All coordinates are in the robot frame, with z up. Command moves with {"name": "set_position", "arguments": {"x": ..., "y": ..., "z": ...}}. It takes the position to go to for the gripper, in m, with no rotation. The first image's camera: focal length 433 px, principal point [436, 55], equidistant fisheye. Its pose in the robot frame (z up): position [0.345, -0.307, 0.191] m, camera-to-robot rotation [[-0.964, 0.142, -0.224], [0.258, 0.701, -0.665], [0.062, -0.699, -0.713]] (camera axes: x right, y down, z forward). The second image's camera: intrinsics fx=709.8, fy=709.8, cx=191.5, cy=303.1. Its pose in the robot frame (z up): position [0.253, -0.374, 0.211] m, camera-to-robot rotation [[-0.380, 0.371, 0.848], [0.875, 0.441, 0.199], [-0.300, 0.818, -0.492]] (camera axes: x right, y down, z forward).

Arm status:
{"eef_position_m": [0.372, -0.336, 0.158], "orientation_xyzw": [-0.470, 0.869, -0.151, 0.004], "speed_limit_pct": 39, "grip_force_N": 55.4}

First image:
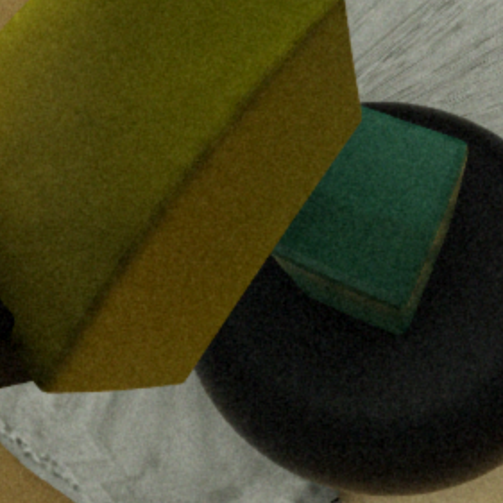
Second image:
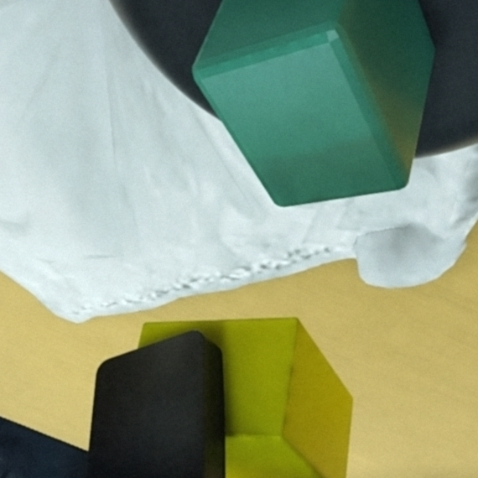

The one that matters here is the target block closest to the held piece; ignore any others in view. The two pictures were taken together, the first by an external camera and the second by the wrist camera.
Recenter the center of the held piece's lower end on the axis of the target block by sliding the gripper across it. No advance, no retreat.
{"name": "set_position", "arguments": {"x": 0.349, "y": -0.348, "z": 0.158}}
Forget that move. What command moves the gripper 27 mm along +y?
{"name": "set_position", "arguments": {"x": 0.372, "y": -0.309, "z": 0.158}}
